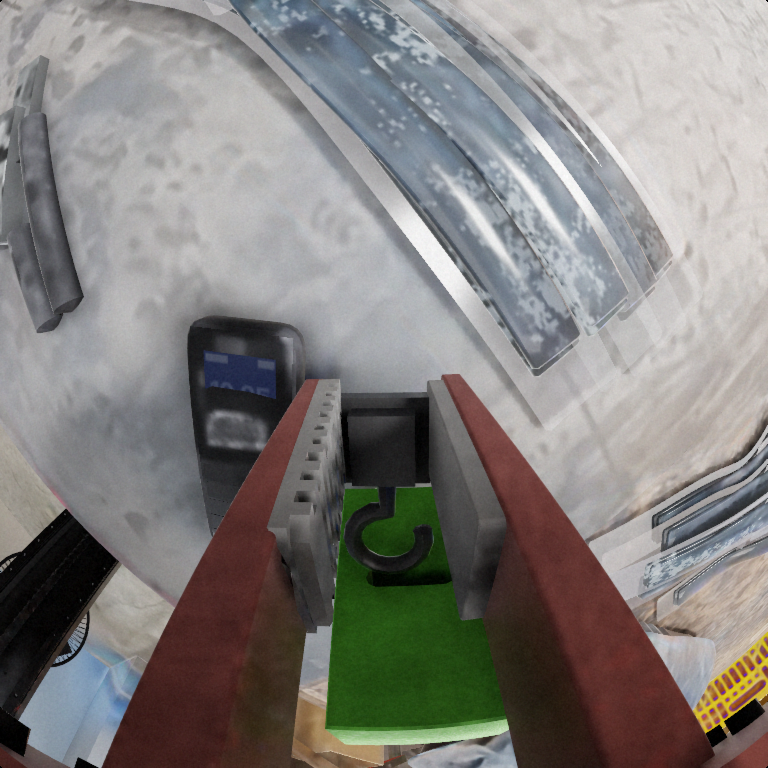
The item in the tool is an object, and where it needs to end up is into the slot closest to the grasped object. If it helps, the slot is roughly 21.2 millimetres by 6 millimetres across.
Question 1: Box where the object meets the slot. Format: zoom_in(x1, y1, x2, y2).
zoom_in(270, 320, 540, 590)
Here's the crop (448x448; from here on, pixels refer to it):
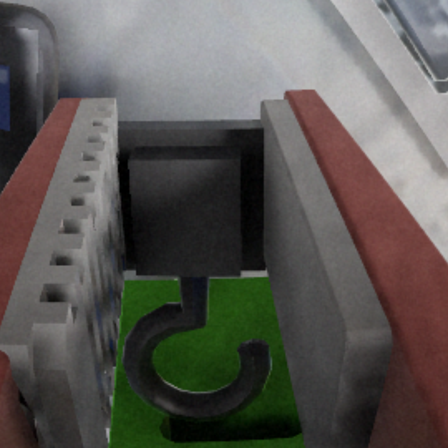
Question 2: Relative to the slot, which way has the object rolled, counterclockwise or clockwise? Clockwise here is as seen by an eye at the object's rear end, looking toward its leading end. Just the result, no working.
clockwise
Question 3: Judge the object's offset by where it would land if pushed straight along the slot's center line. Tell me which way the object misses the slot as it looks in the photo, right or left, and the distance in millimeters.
Left, 5.0 millimeters
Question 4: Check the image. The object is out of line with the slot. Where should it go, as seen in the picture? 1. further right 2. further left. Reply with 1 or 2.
1
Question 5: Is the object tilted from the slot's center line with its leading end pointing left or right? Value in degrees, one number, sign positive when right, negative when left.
1
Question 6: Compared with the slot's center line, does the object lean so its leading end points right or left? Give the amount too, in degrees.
1 degree right
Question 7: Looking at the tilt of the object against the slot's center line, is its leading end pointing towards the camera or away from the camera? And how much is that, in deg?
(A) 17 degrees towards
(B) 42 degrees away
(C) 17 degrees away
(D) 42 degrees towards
A
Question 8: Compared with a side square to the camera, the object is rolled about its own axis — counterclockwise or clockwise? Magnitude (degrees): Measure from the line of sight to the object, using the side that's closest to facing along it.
5 degrees clockwise
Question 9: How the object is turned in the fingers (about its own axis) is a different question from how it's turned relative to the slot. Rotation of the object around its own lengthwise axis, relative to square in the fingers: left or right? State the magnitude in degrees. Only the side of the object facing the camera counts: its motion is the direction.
6 degrees left
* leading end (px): [198, 418]
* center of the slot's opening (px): [232, 423]
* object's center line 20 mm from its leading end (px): [193, 302]
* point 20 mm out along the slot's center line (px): [237, 340]
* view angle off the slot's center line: 31 degrees
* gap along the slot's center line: 1.7 mm
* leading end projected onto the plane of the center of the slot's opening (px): [198, 424]
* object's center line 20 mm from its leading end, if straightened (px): [196, 333]
